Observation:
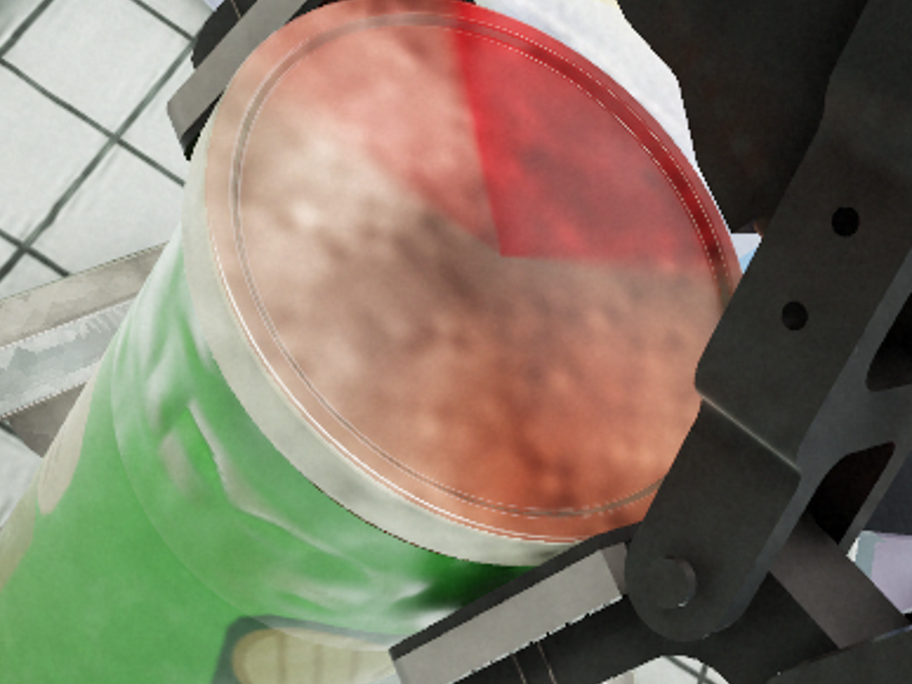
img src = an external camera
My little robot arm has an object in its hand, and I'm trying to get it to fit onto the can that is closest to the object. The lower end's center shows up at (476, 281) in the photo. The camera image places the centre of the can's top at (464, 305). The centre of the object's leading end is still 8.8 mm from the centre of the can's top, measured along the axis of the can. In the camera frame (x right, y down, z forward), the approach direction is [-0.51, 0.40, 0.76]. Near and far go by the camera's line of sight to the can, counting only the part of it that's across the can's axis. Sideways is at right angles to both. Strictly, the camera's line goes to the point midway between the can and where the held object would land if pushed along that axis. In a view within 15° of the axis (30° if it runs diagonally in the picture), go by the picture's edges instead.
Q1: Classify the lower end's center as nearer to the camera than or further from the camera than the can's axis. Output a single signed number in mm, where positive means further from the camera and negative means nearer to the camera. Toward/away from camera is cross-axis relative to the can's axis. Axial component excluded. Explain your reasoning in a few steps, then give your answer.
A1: Lower end at (476, 281), can at (464, 305)
Gap along the axis ≈ 8.8 mm
Pushed straight on, it lands at (443, 315)
Its miss has a component of 22.1 px nearer to the camera
Scale that way ≈ 6.39 px/mm
Offset = 22.1 / 6.39 = 3.5 mm
So: -3.5
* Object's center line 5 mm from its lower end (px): (497, 260)
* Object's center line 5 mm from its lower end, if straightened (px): (497, 260)
